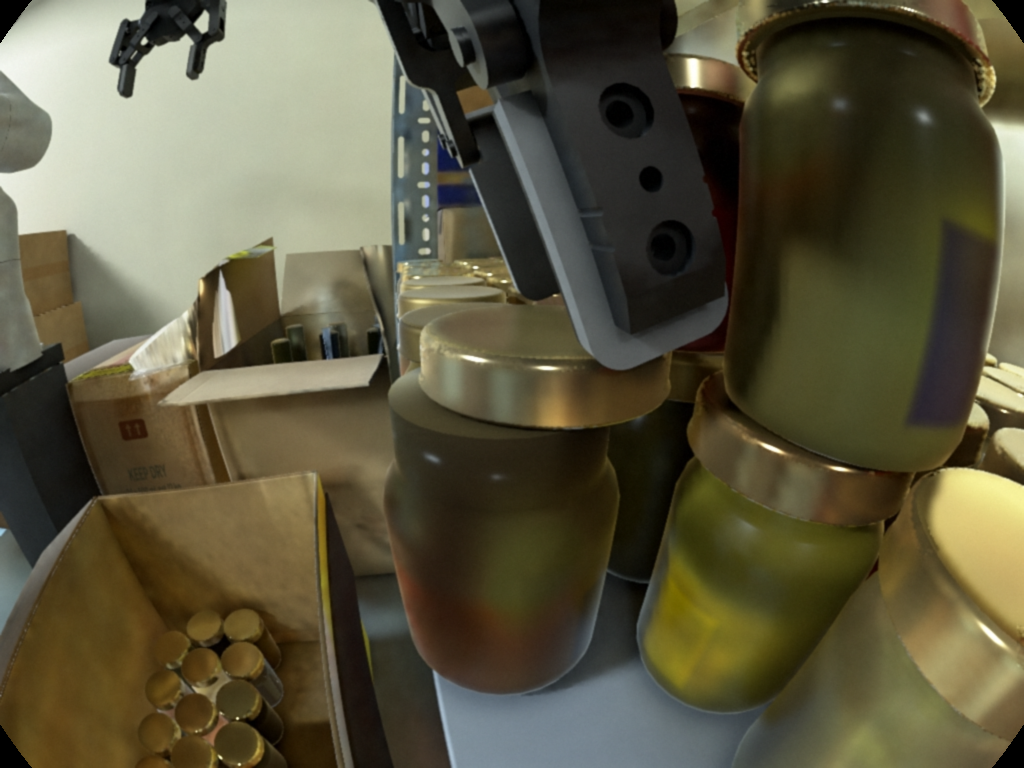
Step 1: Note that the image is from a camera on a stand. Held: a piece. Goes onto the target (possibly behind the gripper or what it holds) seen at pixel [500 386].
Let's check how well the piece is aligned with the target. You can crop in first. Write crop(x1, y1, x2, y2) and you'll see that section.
crop(250, 70, 720, 540)
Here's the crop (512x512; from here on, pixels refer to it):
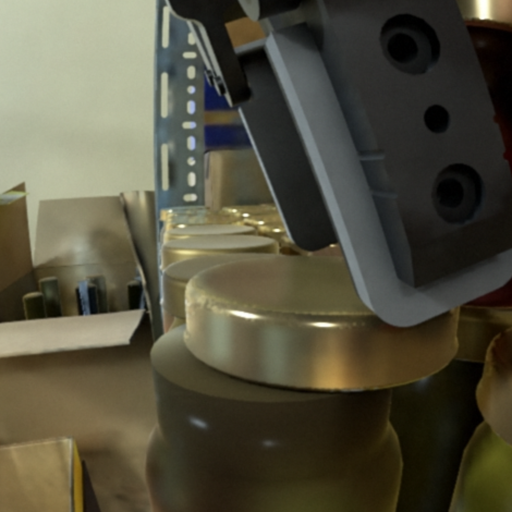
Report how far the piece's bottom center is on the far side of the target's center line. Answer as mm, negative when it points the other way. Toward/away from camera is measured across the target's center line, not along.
5.9
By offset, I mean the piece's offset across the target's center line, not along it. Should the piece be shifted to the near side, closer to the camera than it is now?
Yes
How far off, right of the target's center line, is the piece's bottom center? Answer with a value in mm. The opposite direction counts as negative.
8.7
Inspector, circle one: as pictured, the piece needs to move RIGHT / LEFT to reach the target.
Left
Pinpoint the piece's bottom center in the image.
(321, 332)
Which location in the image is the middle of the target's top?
(273, 344)
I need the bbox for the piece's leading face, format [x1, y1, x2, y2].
[184, 297, 457, 392]
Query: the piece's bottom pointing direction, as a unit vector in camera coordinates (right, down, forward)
[-0.01, 0.94, 0.35]
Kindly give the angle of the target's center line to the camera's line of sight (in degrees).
69
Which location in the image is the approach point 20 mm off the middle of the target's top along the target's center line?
(273, 230)
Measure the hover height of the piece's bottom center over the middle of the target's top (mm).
0.4
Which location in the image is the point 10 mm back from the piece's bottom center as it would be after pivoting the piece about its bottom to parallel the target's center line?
(323, 280)
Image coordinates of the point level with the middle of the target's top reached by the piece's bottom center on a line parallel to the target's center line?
(321, 334)
